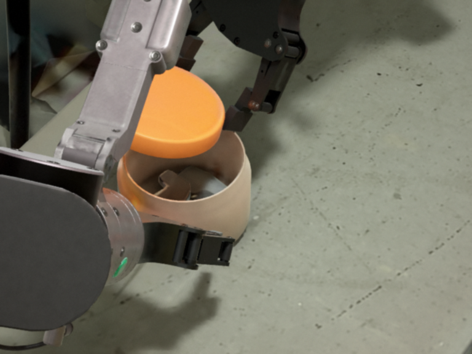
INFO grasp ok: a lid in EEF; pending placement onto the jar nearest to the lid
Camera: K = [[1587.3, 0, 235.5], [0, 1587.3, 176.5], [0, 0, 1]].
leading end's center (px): [156, 115]
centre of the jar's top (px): [183, 156]
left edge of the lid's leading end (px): [90, 104]
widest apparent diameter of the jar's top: 124 px
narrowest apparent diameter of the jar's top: 90 px
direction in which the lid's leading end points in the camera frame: [-0.25, 0.76, 0.60]
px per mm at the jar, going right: 1.5
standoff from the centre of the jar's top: 13.7 mm
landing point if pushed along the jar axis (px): [156, 129]

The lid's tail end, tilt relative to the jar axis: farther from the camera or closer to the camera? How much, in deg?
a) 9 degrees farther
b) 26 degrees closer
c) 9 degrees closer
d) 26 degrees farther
a

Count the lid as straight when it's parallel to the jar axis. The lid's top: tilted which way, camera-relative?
Away from the camera.

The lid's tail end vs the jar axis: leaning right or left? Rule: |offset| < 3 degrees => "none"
right

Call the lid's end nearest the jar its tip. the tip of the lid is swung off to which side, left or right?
left

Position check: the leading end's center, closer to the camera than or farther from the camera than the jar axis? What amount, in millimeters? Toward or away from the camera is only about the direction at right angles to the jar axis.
farther, 25.5 mm
